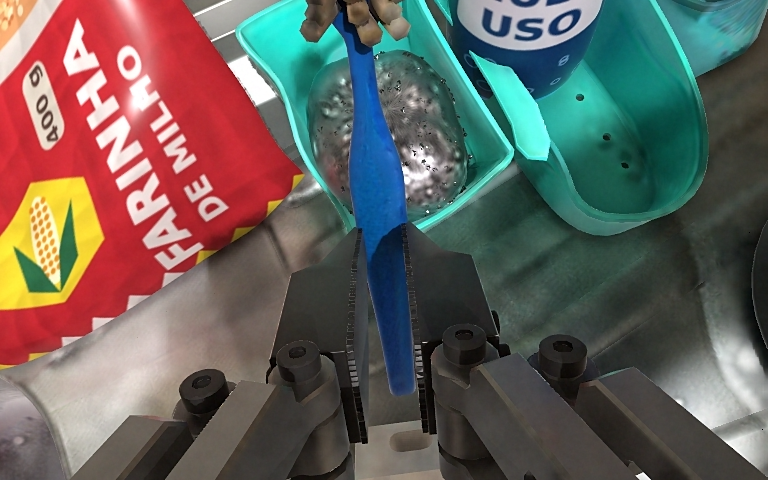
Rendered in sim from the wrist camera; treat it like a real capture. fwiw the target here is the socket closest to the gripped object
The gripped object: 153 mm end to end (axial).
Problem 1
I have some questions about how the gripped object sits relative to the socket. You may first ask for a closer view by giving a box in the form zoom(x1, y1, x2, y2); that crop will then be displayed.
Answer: zoom(280, 250, 510, 480)
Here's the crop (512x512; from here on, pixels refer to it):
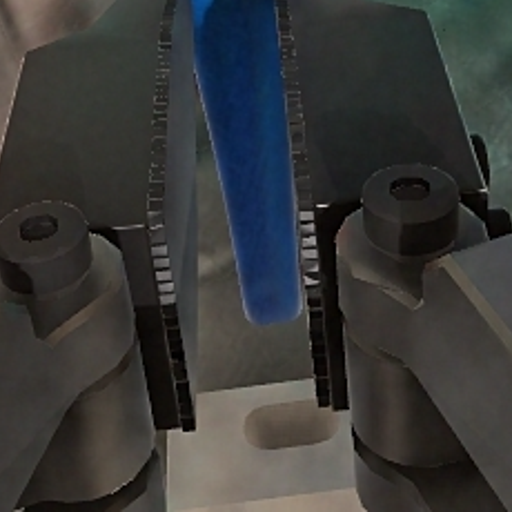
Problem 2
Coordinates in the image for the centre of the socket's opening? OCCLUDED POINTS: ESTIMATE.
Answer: (291, 423)
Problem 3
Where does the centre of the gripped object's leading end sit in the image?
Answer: (274, 312)
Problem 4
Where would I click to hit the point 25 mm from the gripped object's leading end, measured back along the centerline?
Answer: (261, 219)
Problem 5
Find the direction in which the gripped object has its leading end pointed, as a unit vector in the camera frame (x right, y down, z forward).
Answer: [0.10, 0.71, 0.69]
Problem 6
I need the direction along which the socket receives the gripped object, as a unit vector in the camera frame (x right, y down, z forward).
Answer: [0.13, 0.95, 0.28]
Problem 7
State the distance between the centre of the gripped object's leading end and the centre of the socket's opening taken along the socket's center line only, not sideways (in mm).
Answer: 21.0
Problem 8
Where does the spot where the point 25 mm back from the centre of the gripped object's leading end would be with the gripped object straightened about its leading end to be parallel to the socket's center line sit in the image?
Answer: (254, 167)
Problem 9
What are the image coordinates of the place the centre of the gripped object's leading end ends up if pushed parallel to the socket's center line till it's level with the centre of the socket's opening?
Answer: (289, 426)
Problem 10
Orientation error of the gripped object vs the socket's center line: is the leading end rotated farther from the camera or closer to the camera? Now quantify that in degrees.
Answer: 27 degrees farther
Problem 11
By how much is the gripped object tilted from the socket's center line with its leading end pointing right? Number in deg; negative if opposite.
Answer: 0
